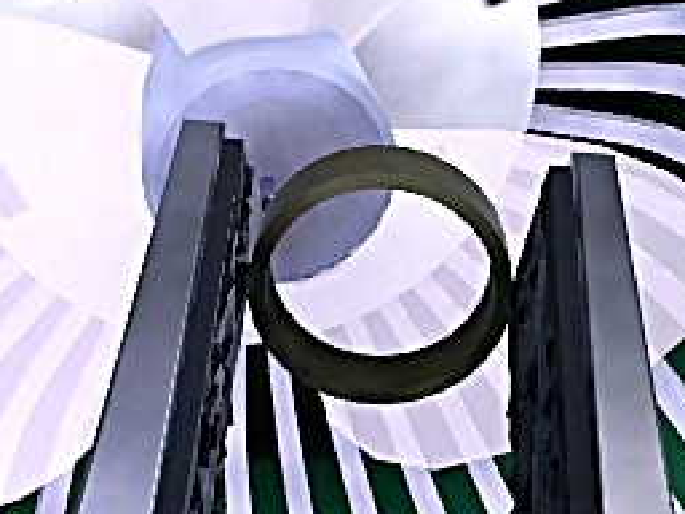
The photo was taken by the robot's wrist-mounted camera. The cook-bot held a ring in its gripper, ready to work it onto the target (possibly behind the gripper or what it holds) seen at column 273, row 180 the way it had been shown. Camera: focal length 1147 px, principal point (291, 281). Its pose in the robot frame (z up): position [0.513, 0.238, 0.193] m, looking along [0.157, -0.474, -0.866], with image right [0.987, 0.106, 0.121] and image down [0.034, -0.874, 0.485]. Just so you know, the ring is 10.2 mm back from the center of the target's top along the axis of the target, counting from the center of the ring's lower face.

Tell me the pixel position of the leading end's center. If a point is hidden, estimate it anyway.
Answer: (379, 262)
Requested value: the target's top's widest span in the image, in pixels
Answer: 248
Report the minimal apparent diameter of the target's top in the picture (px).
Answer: 225
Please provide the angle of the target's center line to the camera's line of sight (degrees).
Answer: 25
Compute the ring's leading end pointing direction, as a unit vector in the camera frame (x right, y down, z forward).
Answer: [0.08, -0.48, 0.87]
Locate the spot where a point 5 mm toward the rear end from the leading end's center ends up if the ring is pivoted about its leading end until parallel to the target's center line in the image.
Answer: (388, 284)
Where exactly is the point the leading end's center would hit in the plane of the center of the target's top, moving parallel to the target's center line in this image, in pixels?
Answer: (363, 222)
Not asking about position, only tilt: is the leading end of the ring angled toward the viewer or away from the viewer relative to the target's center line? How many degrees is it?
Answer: 4° away
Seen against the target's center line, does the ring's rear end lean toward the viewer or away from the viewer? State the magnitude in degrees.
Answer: 4° toward
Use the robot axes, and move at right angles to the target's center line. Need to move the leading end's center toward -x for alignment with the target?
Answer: yes
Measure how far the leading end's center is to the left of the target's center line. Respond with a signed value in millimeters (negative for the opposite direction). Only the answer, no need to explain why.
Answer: -9
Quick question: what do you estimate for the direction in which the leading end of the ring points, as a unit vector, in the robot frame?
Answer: [0.20, 0.01, -0.98]
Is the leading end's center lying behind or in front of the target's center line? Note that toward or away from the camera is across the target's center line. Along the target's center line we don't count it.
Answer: behind
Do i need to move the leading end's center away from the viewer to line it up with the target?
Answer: no
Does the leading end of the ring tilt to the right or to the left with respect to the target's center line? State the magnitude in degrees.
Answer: 11° right
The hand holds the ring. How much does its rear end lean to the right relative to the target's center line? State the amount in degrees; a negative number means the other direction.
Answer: -11
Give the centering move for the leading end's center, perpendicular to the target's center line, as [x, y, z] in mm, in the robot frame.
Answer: [-11.5, 4.9, 0.0]
